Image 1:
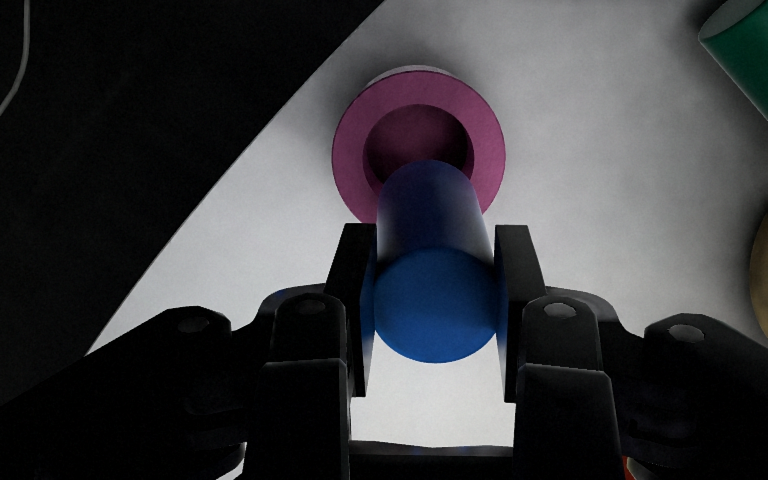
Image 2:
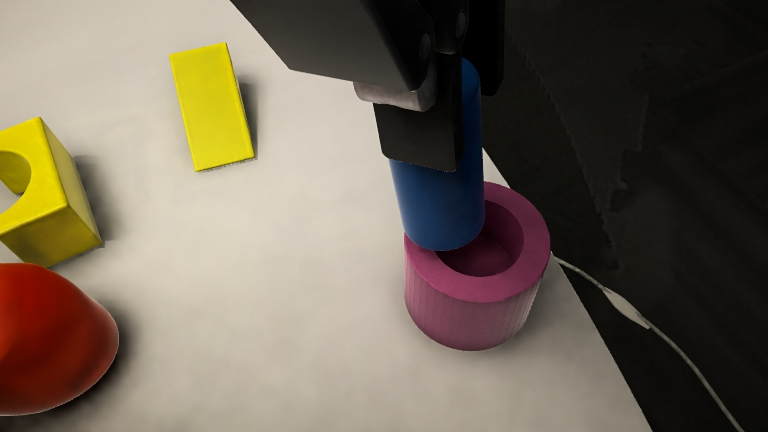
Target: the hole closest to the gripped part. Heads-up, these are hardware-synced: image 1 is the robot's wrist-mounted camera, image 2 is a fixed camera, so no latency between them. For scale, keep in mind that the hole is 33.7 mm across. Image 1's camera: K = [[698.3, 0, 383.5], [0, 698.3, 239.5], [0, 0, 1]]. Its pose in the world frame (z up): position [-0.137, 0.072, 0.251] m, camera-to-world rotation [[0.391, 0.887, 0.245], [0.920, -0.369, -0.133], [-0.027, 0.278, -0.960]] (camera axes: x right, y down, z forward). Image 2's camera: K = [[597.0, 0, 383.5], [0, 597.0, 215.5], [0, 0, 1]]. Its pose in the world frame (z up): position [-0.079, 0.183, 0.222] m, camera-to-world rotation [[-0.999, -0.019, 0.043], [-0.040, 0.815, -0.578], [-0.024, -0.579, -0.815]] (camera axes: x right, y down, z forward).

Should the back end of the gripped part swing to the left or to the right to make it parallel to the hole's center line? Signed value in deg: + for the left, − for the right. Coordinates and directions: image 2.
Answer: -7.8
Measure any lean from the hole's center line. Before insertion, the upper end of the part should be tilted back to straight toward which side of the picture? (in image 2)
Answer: Right
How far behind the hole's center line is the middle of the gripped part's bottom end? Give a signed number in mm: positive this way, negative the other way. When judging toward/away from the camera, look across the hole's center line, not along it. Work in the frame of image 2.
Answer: +0.5
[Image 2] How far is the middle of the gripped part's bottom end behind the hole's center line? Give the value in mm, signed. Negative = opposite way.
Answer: +0.5
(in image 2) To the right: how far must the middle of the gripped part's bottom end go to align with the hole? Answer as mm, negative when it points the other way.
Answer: +12.7
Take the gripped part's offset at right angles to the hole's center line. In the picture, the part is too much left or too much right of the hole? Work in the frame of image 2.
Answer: Too much left
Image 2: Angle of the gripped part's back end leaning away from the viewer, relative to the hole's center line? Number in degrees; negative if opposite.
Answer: +2.4
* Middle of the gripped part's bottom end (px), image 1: [427, 205]
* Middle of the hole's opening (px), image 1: [418, 159]
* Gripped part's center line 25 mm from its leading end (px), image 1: [429, 240]
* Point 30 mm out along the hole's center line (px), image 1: [420, 179]
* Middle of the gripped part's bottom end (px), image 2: [443, 218]
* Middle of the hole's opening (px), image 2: [477, 236]
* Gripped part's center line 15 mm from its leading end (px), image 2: [440, 190]
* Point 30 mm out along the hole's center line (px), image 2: [486, 184]
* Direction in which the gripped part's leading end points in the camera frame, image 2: [0.15, 0.63, 0.77]
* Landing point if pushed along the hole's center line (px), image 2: [442, 230]
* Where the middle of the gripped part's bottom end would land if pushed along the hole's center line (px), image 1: [426, 200]
